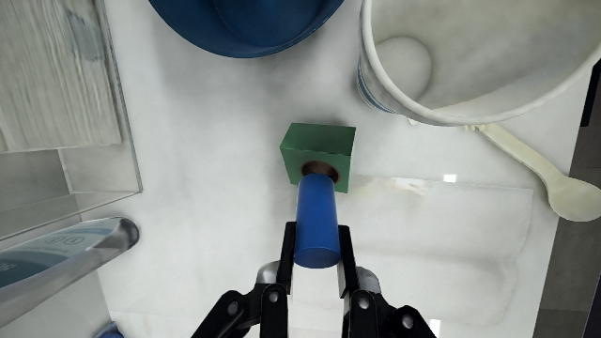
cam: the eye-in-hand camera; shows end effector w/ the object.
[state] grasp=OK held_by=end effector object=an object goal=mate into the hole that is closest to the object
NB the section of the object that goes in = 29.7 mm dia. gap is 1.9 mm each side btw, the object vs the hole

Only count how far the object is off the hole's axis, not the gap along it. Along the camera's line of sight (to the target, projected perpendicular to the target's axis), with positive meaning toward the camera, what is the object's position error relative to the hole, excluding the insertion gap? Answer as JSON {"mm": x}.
{"mm": 3.6}
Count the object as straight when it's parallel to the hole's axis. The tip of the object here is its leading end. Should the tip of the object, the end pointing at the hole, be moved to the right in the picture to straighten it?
Yes
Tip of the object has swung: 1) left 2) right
1
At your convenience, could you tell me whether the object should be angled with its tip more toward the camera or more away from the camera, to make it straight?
Toward
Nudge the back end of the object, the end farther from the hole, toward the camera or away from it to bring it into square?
Away from it
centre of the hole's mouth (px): x=319, y=174
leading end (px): x=316, y=185
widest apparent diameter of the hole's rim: 38 px
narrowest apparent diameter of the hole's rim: 22 px
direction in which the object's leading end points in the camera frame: [0.05, -0.66, 0.75]
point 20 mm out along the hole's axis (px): x=314, y=193
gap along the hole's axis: 15.0 mm
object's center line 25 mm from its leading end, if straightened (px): x=308, y=212
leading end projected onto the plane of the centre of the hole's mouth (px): x=320, y=172
